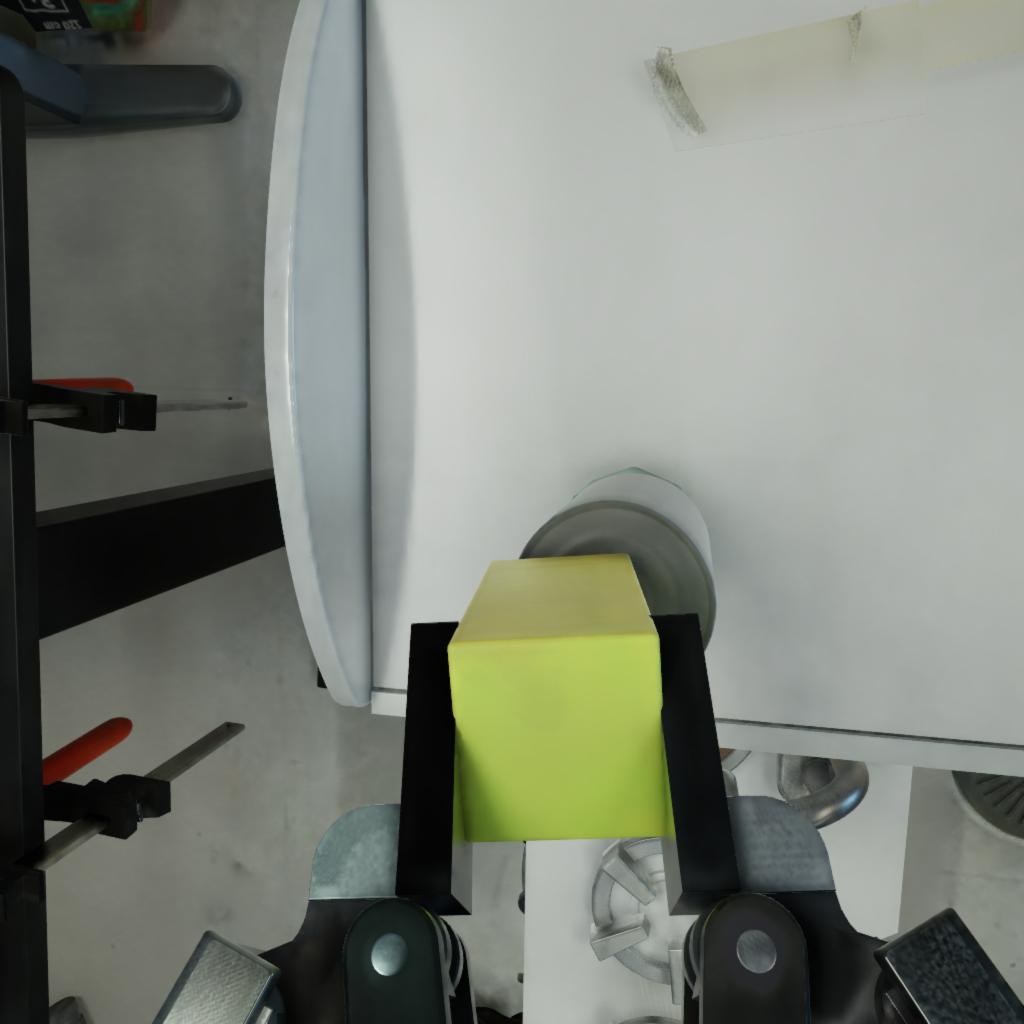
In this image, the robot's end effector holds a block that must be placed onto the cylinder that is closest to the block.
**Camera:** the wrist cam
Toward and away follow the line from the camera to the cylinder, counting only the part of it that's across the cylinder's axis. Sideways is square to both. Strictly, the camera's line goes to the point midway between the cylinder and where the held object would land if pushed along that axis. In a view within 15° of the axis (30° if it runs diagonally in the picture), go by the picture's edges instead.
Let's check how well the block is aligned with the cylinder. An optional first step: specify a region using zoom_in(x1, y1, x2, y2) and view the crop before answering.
zoom_in(350, 410, 810, 870)
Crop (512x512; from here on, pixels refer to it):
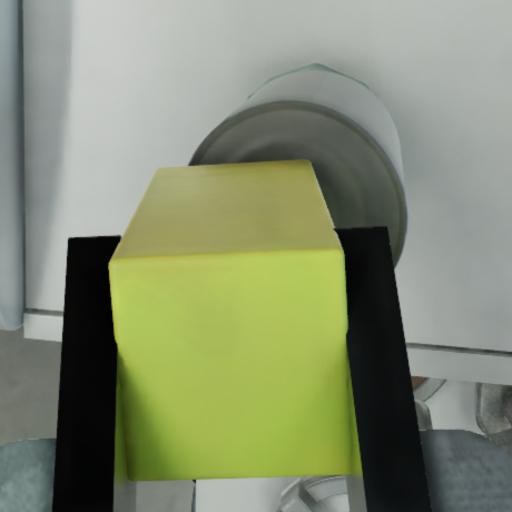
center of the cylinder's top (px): (288, 218)
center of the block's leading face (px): (237, 239)
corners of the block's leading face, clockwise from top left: (154, 167), (310, 158), (318, 310), (166, 317)
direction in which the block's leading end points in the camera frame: [0.07, -0.13, 0.99]
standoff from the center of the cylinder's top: 4.7 mm
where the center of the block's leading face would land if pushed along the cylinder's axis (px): (240, 232)
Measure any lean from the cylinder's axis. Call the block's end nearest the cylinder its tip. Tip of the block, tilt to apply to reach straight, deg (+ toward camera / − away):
4°
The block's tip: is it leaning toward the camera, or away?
away
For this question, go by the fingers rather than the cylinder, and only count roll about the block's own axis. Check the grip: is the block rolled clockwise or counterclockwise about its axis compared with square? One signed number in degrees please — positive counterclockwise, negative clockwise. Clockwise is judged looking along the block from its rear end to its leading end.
0
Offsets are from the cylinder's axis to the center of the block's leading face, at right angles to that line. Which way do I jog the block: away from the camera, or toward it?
toward
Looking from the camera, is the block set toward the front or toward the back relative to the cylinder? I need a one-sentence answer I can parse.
It is set toward the back.
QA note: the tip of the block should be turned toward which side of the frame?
Right
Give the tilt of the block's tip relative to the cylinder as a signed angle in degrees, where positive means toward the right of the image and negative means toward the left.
-7°
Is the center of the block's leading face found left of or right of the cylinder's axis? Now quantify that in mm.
left, 6.9 mm
